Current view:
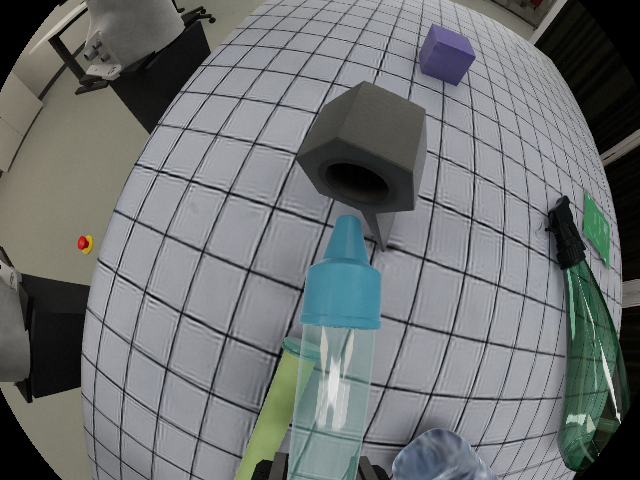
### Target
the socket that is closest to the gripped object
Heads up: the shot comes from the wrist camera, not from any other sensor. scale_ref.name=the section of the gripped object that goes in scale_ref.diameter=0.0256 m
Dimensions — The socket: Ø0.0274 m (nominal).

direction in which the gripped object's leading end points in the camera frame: [0.11, -0.93, 0.36]
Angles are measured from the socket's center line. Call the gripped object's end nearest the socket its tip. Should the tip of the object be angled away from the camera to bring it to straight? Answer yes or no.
no
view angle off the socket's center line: 61°
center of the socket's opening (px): (356, 184)
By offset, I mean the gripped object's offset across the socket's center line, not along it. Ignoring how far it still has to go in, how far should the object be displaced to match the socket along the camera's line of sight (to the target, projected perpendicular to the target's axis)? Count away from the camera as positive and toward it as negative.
-17.5 mm
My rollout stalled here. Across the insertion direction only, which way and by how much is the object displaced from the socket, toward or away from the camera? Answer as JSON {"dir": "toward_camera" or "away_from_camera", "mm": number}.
{"dir": "away_from_camera", "mm": 17.5}
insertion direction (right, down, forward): [0.36, -0.90, 0.24]
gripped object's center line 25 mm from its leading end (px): (344, 273)
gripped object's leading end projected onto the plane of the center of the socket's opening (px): (354, 202)
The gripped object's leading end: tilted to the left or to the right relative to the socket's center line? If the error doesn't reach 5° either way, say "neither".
left
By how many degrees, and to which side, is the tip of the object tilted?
15° to the left
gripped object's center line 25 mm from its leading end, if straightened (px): (329, 270)
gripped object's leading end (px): (348, 219)
